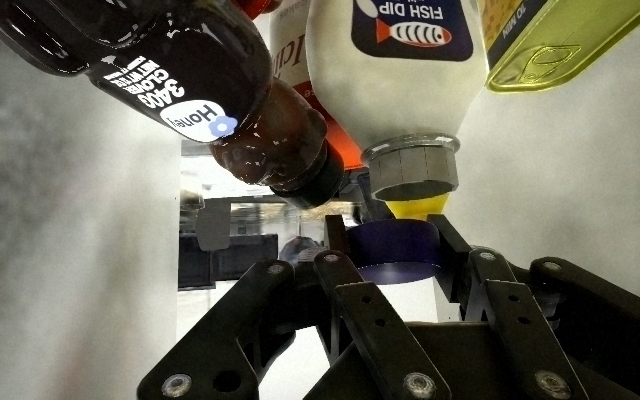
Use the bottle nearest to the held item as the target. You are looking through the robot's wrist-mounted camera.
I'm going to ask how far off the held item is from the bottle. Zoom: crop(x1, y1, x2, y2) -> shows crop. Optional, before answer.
crop(250, 100, 490, 340)
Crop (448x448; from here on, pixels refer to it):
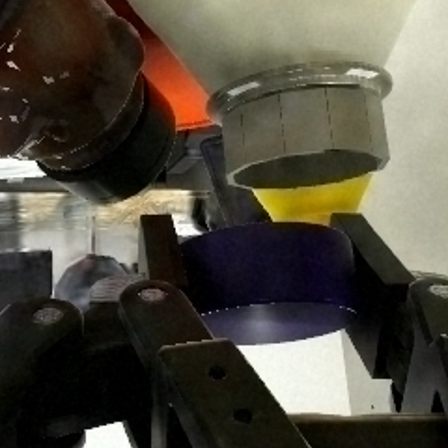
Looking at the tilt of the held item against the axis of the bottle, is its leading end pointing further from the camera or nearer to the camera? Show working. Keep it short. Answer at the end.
If it were straight, the held item would be seen about 83° from end-on
It's seen about 71° from end-on
Its rear end leans 83 - 71 = 12° nearer to the camera, so its leading end points further from the camera
So: Further
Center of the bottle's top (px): [305, 172]
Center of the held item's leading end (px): [257, 252]
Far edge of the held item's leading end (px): [263, 278]
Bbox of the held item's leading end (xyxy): [168, 218, 350, 279]
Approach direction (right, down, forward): [-0.06, -0.97, 0.22]
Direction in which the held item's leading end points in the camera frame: [-0.02, -0.91, 0.42]
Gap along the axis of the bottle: 16.1 mm
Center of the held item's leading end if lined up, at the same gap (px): [313, 244]
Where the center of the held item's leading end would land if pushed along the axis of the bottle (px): [250, 183]
